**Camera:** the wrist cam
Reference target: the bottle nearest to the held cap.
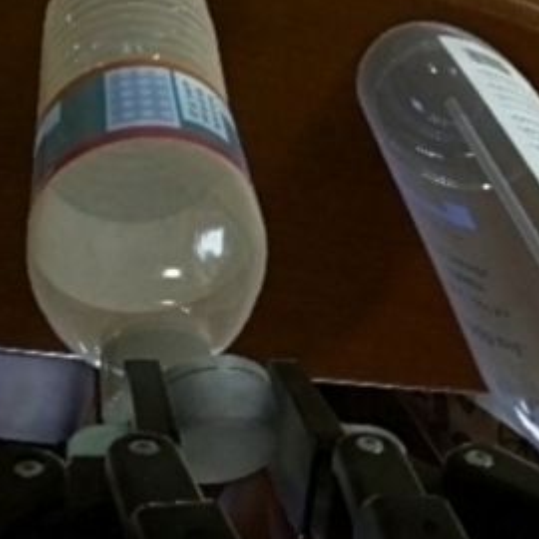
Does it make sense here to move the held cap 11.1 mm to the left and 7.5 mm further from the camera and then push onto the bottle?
Yes. It's already straight, so go ahead.
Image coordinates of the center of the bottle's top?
(160, 412)
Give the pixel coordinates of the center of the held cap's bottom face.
(209, 393)
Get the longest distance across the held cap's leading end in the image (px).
124
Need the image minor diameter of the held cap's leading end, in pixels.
74
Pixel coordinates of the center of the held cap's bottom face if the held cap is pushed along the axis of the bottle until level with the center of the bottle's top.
(208, 386)
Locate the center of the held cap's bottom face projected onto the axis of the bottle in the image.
(160, 418)
